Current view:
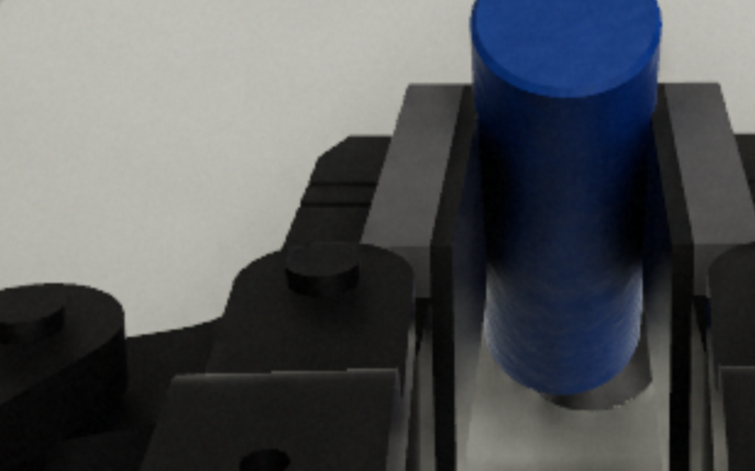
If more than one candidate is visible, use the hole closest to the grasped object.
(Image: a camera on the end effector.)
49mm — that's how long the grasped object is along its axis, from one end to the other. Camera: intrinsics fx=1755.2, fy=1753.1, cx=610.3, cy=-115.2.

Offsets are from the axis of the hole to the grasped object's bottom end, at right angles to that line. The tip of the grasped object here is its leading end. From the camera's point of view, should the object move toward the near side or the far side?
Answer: Toward the far side.

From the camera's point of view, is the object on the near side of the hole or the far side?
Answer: The near side.

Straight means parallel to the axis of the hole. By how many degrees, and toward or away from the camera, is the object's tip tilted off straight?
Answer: 15 degrees, toward the camera.

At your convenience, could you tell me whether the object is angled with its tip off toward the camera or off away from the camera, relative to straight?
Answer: Toward

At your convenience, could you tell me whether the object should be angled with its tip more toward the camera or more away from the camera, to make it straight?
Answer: Away

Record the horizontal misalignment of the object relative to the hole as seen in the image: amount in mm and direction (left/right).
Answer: 2.8 mm left
